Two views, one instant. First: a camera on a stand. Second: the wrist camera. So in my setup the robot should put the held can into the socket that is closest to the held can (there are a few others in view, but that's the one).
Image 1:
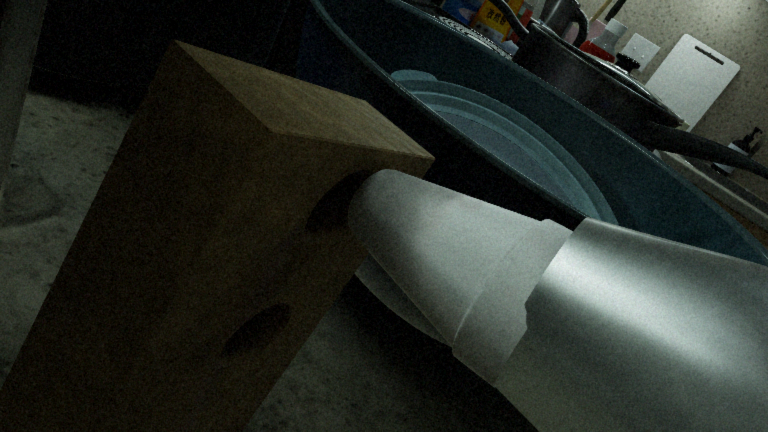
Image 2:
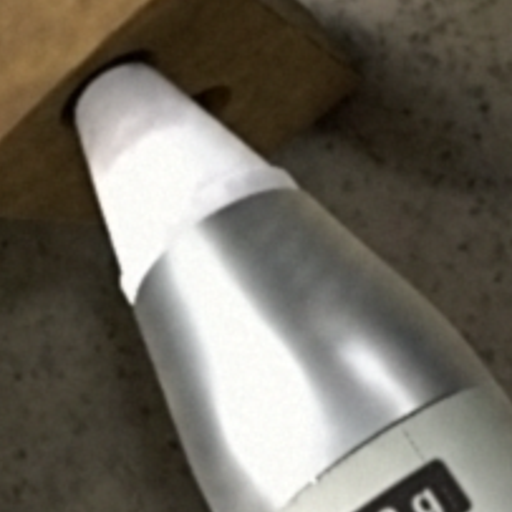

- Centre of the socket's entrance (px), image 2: [109, 89]
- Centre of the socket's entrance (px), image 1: [342, 207]
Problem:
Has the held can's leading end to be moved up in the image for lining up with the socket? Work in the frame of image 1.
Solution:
No
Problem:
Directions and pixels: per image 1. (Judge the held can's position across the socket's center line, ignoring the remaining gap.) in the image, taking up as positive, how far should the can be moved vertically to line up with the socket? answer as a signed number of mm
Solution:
-5.5 mm
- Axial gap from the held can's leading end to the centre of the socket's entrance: 2.7 mm
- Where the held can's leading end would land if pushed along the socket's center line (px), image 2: [104, 79]
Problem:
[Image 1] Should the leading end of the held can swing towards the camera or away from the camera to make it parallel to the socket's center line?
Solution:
Towards
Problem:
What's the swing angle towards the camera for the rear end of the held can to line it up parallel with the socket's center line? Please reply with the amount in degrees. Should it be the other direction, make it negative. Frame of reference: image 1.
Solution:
-3.3
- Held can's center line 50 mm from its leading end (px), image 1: [557, 317]
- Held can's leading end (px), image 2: [111, 89]
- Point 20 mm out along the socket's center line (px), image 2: [163, 162]
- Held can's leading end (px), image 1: [365, 197]
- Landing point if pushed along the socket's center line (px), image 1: [358, 190]
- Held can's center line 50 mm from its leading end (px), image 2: [239, 282]
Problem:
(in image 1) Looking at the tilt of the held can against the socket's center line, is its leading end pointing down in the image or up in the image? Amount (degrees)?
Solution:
Down, 9.2°
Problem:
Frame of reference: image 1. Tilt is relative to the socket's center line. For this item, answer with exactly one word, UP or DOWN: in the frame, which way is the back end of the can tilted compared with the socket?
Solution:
UP
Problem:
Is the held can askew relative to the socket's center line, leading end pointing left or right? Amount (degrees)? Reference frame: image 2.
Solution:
Right, 2.4°
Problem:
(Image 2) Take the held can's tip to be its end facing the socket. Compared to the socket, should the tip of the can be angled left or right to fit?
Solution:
Left.
